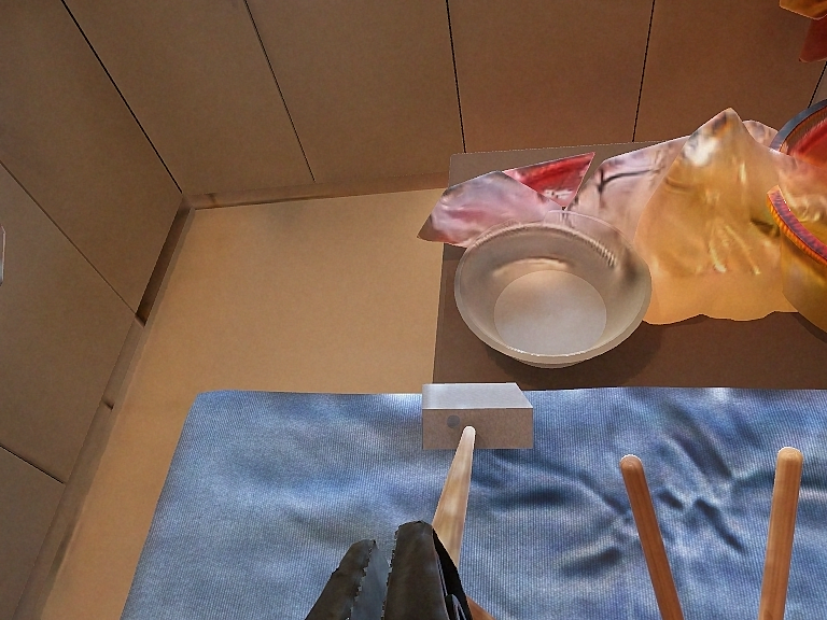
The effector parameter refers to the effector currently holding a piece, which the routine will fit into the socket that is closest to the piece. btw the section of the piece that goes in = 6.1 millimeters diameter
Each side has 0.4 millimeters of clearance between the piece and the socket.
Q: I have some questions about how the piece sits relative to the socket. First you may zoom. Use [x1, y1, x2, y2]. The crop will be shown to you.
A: [410, 370, 520, 480]
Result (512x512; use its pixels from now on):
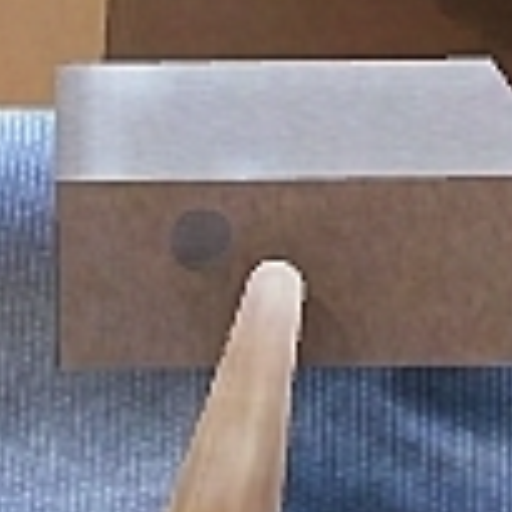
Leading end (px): [275, 287]
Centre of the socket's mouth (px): [202, 240]
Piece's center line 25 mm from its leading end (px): [266, 327]
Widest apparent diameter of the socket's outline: 66 px
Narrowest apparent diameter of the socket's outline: 65 px
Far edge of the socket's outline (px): [209, 272]
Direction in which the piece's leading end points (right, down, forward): [0.12, 0.03, 0.99]
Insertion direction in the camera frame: [0.02, -0.08, 1.00]
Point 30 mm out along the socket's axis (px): [216, 322]
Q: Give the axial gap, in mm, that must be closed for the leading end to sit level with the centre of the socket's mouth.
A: Hard to tell when looking along the axis: probably 0 to 9 mm. A look from the side would settle it.
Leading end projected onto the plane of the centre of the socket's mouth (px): [272, 275]
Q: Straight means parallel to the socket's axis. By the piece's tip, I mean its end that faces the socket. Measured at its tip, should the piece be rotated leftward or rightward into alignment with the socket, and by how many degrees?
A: Leftward, 4°
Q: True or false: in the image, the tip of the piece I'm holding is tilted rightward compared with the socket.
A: True
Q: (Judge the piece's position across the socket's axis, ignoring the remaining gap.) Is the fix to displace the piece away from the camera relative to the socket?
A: No
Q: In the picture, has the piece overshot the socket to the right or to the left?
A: It has overshot to the right.
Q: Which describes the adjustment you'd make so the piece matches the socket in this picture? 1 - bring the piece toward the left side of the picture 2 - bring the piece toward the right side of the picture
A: 1
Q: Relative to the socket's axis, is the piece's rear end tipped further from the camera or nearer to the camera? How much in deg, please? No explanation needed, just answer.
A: 8 degrees nearer
